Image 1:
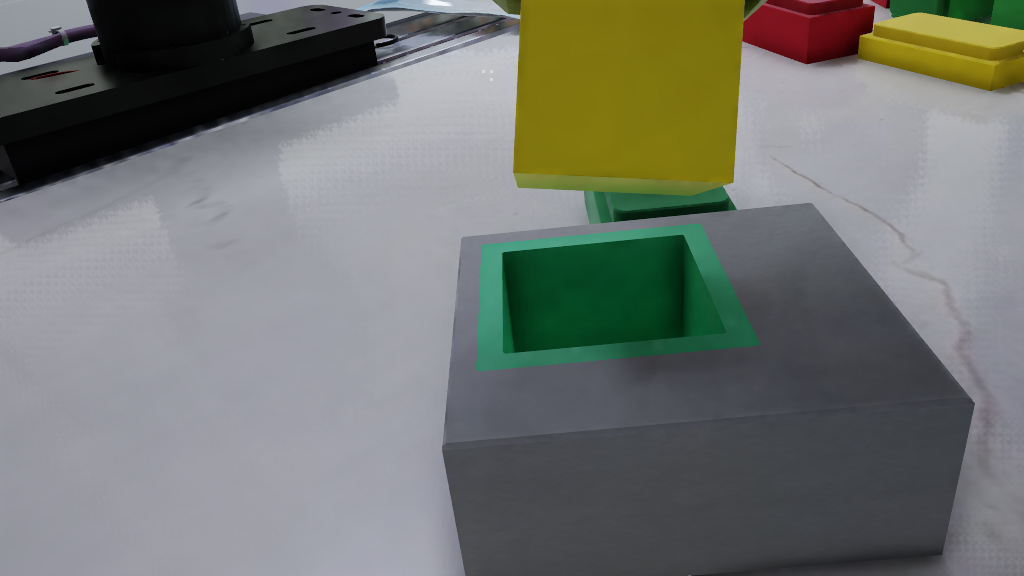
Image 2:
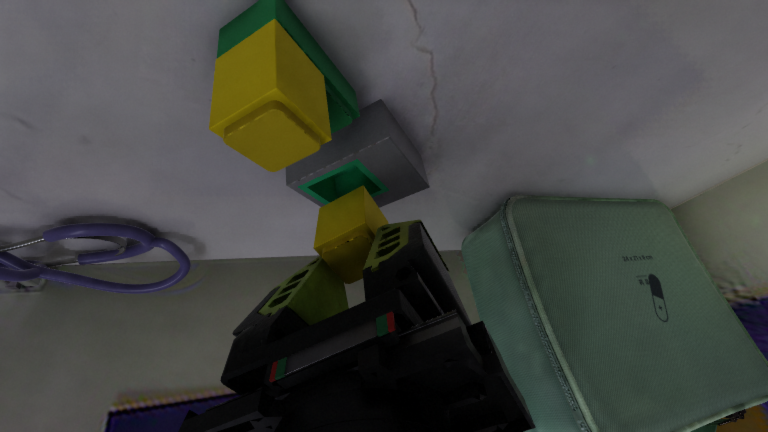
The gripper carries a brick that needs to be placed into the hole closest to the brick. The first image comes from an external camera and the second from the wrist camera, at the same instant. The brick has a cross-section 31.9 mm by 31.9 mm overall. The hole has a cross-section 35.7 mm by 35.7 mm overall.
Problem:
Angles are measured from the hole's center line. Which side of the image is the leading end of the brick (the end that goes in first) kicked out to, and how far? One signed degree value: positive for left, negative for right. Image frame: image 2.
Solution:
-4.6°

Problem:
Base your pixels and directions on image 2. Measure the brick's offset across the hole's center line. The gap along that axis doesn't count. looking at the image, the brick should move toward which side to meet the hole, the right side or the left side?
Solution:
the left side

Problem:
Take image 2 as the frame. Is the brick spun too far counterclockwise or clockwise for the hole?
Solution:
Clockwise

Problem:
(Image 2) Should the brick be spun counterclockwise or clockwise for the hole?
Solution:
Counterclockwise

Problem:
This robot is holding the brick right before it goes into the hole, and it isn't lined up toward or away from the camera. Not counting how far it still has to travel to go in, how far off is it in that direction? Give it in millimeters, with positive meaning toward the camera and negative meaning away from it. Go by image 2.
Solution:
-0.7 mm

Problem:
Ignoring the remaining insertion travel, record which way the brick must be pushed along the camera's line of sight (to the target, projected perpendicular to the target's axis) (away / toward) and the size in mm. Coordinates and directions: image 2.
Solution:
Toward, 0.7 mm

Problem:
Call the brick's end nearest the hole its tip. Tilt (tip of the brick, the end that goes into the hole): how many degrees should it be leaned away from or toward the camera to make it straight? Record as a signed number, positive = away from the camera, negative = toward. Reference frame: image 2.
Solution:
-27.5°
